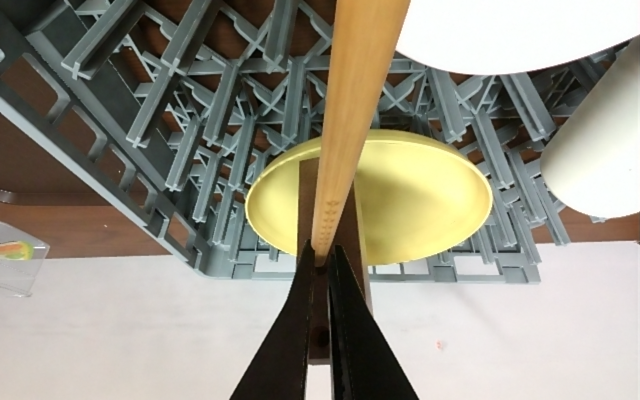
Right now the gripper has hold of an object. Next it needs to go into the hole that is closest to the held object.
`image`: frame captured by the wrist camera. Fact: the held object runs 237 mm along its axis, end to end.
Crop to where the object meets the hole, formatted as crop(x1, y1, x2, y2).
crop(260, 210, 360, 310)
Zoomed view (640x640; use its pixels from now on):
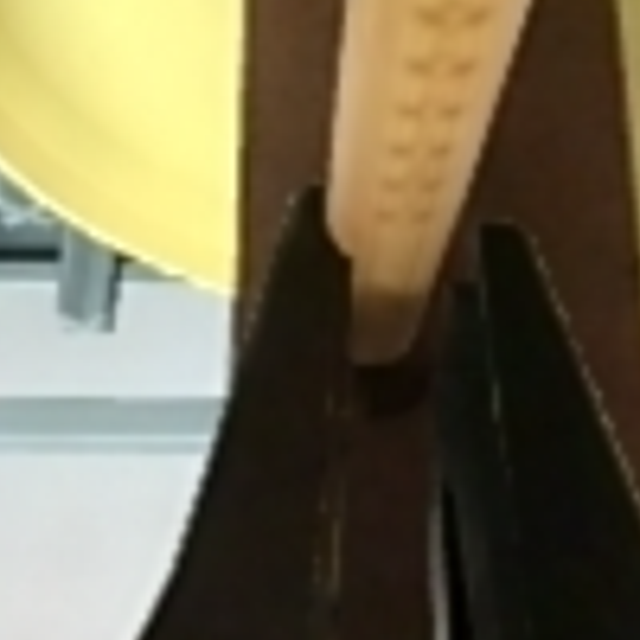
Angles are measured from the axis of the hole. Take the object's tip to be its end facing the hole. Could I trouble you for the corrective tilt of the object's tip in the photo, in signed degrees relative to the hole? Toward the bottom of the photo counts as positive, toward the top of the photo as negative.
+9.1°
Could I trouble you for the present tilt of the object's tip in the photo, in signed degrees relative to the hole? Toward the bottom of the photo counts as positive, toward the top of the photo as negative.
-9.1°
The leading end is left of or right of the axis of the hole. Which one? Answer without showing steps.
right
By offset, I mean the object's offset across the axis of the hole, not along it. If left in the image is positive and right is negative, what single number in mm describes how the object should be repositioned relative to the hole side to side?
+3.8 mm
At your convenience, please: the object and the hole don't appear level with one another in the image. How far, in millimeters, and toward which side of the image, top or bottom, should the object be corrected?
Toward the top, 3.3 mm
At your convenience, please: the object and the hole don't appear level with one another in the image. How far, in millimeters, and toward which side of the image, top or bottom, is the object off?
Toward the bottom, 3.3 mm
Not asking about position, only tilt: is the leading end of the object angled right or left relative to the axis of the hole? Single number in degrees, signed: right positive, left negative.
-18.4
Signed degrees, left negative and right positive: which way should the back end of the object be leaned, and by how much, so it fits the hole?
-18.4°
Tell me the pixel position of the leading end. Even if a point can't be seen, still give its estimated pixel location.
(366, 319)
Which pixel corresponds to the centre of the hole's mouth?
(380, 365)
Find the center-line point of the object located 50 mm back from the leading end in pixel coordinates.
(417, 86)
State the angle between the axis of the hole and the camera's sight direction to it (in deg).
25.6°
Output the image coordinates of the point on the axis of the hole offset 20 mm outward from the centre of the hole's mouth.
(308, 270)
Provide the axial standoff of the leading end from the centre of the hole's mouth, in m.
0.0176 m
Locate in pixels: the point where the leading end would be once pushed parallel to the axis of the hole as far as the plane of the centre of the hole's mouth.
(424, 399)
